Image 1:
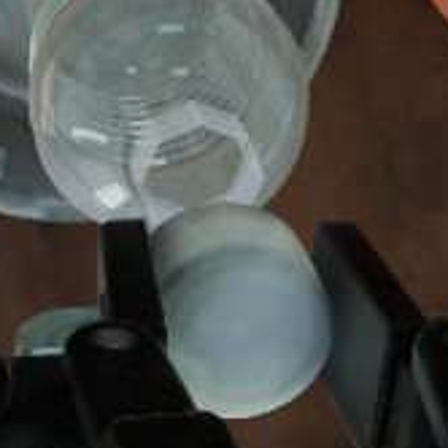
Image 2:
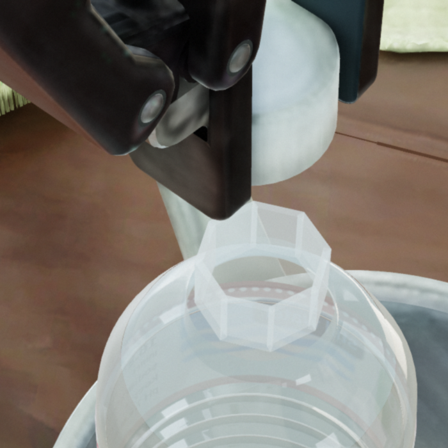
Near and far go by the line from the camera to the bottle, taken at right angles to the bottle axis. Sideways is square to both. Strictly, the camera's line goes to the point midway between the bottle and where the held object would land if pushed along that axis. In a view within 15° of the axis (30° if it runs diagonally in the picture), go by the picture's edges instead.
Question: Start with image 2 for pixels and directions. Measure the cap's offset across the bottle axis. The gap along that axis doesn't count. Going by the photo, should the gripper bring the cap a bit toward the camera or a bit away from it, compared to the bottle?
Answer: A bit toward the camera, 4.7 mm.
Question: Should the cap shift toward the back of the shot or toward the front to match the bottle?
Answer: Toward the front
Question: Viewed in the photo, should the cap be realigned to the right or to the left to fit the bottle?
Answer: Right
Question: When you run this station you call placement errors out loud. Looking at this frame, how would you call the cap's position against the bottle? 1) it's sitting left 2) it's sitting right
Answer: 1
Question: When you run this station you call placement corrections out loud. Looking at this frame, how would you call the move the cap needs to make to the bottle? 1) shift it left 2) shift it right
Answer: 2
